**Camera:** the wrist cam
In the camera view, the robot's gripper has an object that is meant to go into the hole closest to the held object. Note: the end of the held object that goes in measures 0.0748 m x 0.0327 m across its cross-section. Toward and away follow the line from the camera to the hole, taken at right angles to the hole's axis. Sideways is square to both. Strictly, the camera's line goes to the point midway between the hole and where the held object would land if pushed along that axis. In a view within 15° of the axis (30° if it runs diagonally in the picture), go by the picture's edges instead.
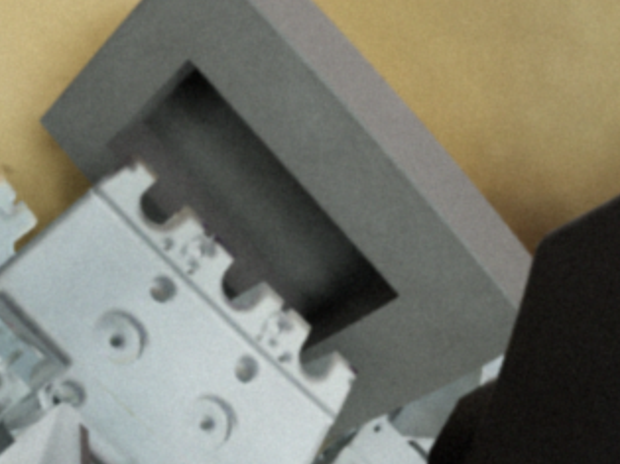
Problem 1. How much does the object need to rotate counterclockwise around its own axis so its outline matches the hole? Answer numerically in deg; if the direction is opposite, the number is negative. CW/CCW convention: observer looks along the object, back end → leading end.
-1
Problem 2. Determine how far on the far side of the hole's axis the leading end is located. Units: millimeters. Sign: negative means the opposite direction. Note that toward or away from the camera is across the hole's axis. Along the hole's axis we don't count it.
13.6
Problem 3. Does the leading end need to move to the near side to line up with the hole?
yes
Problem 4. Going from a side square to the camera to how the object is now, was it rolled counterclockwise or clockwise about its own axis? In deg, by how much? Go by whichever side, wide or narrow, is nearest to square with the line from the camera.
clockwise, 14°
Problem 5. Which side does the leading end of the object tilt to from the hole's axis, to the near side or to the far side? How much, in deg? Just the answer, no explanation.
near side, 12°
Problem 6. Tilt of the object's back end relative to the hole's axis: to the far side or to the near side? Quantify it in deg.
far side, 12°
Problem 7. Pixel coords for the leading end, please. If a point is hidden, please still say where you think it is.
(211, 291)
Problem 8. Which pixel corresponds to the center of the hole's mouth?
(246, 220)
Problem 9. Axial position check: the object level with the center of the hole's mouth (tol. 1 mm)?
no
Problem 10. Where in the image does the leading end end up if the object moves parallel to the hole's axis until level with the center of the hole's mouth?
(232, 263)
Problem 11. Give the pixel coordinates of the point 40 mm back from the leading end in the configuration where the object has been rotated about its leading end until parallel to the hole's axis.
(129, 393)
